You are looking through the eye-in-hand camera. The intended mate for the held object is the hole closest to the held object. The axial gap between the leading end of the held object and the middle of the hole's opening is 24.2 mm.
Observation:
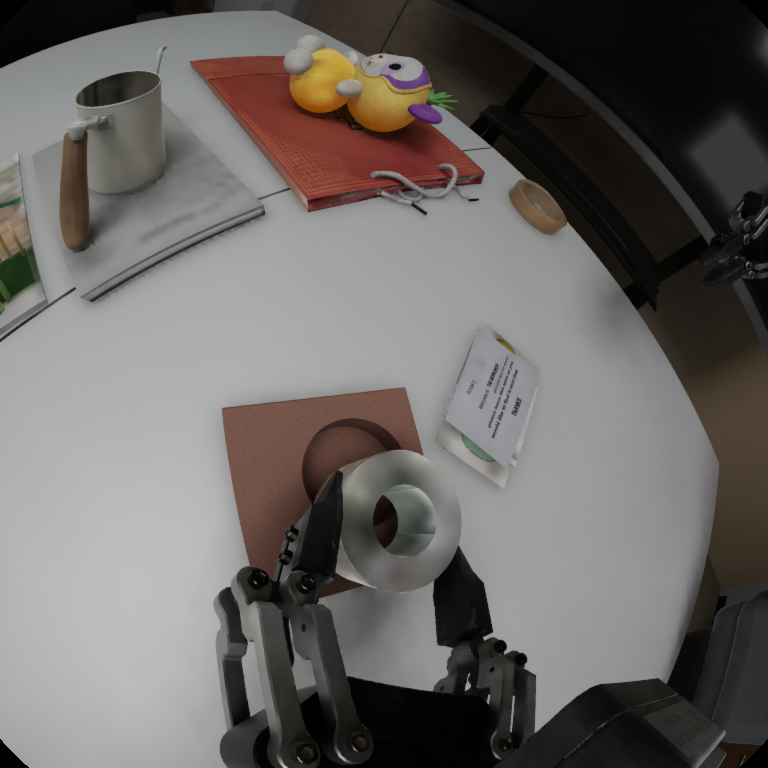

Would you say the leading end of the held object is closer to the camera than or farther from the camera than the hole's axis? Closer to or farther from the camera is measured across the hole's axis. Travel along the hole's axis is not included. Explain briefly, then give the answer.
Leading end at (370, 521), hole at (358, 472)
Gap along the axis ≈ 24.2 mm
Pushed straight in, it lands at (355, 522)
Its miss has a component of 13.9 px closer to the camera
Scale that way ≈ 1.66 px/mm
Offset = 13.9 / 1.66 = 8.4 mm
Answer: Closer
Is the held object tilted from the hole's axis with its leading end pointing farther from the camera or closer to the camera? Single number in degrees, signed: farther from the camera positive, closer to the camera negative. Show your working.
If it were straight, the held object would be seen about 21° from end-on
It's seen about 28° from end-on
Its tail end leans 28 - 21 = 7° farther from the camera, so its leading end points closer to the camera
Answer: -7
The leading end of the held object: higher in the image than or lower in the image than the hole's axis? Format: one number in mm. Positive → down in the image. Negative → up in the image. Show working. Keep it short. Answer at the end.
Leading end at (370, 521), hole at (358, 472)
Gap along the axis ≈ 24.2 mm
Pushed straight in, it lands at (355, 522)
Its miss has a component of 48.3 px down in the image
Scale that way ≈ 1.74 px/mm
Offset = 48.3 / 1.74 = 27.8 mm
Answer: 27.8
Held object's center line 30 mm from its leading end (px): (403, 521)
